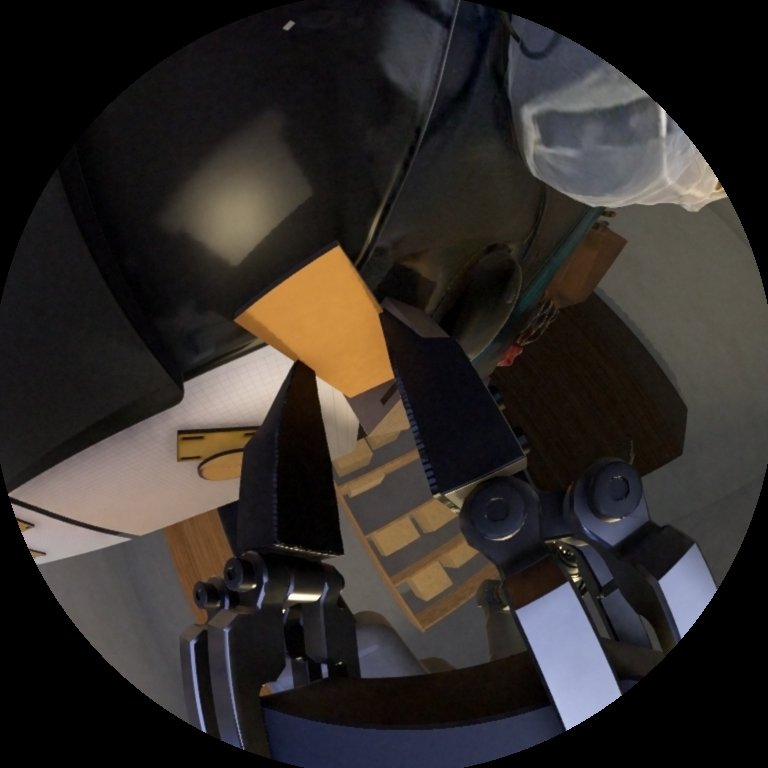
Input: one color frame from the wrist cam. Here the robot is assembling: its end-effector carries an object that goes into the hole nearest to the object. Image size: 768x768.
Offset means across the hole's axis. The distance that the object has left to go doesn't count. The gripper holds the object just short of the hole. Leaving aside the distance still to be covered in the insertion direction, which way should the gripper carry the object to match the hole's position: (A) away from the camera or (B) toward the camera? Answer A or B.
A
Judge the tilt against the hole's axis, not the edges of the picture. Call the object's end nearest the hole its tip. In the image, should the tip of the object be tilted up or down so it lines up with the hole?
up
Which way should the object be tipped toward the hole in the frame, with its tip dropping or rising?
rising
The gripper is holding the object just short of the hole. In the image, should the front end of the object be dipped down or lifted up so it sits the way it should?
up
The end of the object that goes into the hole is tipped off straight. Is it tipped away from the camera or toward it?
away
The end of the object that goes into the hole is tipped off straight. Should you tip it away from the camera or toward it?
toward
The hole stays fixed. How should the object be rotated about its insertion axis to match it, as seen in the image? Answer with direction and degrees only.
counterclockwise 13 degrees
